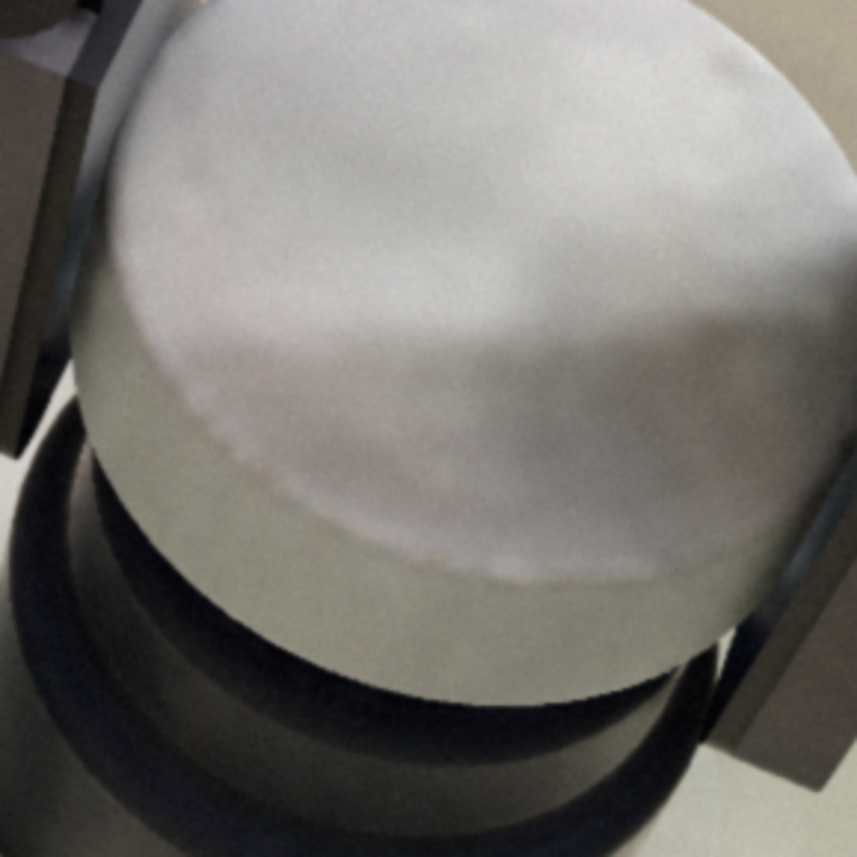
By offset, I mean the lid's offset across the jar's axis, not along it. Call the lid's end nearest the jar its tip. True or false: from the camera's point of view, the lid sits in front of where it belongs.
False
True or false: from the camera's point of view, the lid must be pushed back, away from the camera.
False
